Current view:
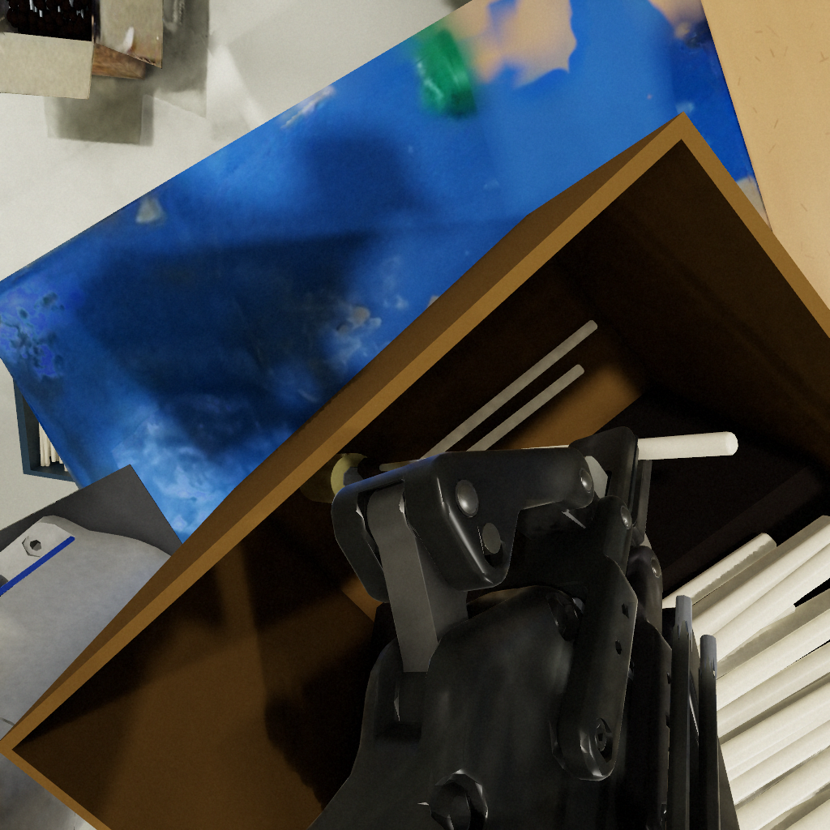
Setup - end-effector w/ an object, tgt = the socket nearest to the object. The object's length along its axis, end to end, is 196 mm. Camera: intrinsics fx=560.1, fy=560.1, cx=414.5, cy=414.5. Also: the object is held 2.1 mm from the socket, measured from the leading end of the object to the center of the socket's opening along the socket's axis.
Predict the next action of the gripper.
Swing the object's rear end 2 deg toward the bottom of the picture and 3 deg toward the viewer, pivoting on its leading end. Move the object 5.7 mm toward the bottom of the picture and 3.7 mm toward the viewer. Then guide it straight in.
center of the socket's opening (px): (354, 479)
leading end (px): (362, 469)
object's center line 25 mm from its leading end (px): (387, 467)
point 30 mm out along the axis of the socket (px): (381, 480)
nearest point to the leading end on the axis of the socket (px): (356, 479)
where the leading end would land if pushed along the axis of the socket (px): (361, 469)
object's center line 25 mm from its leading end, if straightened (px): (385, 469)
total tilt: 4 deg
